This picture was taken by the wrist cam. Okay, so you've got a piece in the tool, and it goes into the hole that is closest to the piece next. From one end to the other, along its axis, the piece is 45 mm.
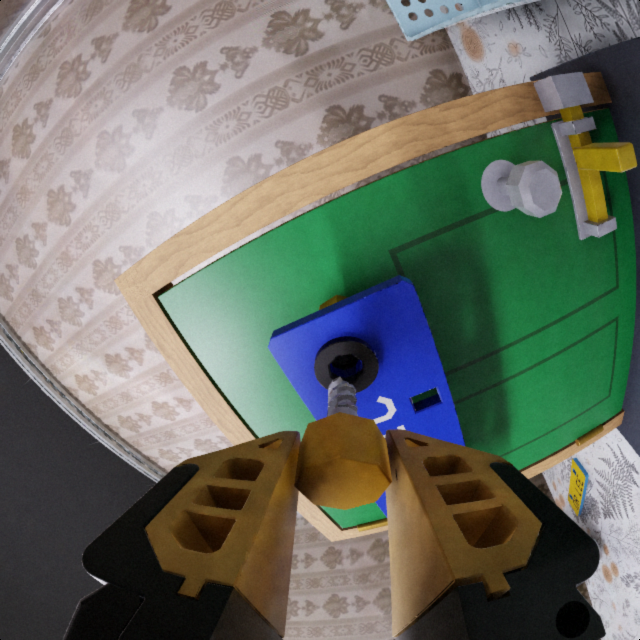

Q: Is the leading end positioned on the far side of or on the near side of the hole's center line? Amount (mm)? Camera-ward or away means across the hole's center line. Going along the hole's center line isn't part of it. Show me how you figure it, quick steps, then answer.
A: Leading end at (342, 386), hole at (346, 369)
Gap along the axis ≈ 2.6 mm
Pushed straight in, it lands at (341, 382)
Its miss has a component of 12.6 px to the far side
Scale that way ≈ 2.18 px/mm
Offset = 12.6 / 2.18 = 5.8 mm
So: far side, 5.8 mm
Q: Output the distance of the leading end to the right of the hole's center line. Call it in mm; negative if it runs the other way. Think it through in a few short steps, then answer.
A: Leading end at (342, 386), hole at (346, 369)
Gap along the axis ≈ 2.6 mm
Pushed straight in, it lands at (341, 382)
Its miss has a component of 5.1 px left
Scale that way ≈ 2.68 px/mm
Offset = 5.1 / 2.68 = 1.9 mm
So: -1.9
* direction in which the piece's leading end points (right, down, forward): [0.05, -0.42, 0.91]
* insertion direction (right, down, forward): [0.04, -0.42, 0.91]
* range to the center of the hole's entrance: 11.5 cm
